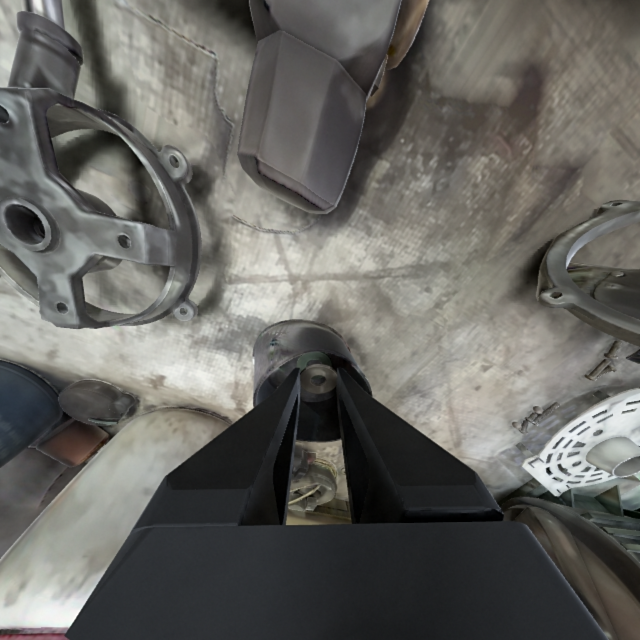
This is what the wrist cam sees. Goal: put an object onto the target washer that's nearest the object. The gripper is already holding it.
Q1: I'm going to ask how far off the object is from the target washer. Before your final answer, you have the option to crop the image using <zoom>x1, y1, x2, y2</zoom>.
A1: <zoom>280, 290, 400, 410</zoom>
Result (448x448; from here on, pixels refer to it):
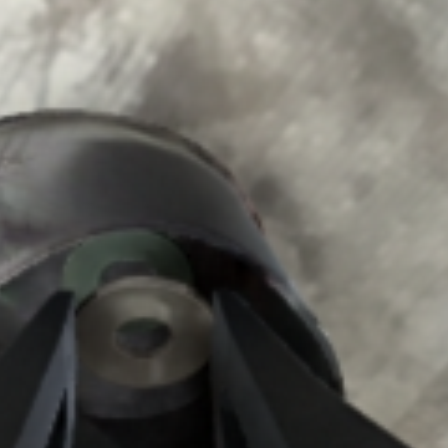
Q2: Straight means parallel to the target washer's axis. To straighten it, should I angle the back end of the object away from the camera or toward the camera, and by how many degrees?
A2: Toward the camera, 5 degrees
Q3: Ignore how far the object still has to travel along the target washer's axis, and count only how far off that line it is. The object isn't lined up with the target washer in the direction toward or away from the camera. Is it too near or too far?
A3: Too near
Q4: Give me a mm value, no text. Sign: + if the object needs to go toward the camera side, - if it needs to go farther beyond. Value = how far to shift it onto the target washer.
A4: -10
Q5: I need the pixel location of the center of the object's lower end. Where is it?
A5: [143, 329]
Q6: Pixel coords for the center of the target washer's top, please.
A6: [129, 283]
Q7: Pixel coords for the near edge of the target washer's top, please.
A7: [127, 227]
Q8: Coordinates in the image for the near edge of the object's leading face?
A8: [142, 275]
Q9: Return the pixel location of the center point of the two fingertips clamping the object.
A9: [143, 320]
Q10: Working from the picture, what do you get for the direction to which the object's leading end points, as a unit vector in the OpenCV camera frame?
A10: [-0.02, -0.51, 0.86]
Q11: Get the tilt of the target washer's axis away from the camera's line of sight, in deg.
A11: 39°
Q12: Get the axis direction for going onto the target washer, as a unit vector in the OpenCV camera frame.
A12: [-0.03, -0.42, 0.90]
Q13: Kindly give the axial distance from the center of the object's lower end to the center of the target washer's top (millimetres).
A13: 23 mm
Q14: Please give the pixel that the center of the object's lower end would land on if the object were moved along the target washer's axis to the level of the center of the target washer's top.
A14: [140, 243]
